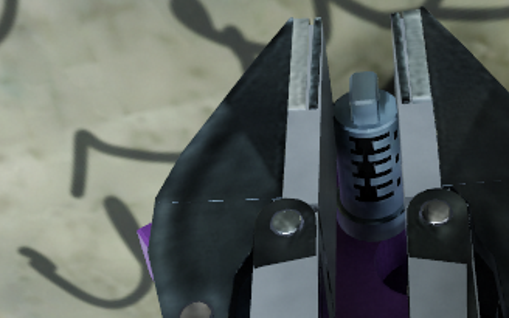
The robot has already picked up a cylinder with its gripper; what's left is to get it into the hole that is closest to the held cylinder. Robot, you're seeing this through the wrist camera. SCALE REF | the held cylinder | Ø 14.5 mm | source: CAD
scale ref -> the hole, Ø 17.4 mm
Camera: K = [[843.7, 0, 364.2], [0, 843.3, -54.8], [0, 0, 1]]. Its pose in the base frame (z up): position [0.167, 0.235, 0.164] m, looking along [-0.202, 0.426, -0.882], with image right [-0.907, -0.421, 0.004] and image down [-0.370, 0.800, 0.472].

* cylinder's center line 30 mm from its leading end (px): (364, 90)

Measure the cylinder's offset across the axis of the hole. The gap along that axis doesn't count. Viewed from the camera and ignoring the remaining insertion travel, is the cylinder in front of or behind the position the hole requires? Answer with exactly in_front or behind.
behind

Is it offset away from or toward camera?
Away
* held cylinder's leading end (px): (374, 213)

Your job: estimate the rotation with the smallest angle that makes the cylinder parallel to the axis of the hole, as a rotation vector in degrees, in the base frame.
[0, 0, 1]
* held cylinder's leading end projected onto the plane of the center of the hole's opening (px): (378, 243)
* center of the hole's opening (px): (418, 258)

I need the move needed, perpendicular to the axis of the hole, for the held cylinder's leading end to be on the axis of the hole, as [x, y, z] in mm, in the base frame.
[-6.8, -3.9, 4.4]

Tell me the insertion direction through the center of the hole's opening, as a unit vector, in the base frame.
[-0.50, 0.86, 0.00]

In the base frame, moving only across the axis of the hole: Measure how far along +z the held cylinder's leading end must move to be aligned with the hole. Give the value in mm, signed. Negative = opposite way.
+4.4
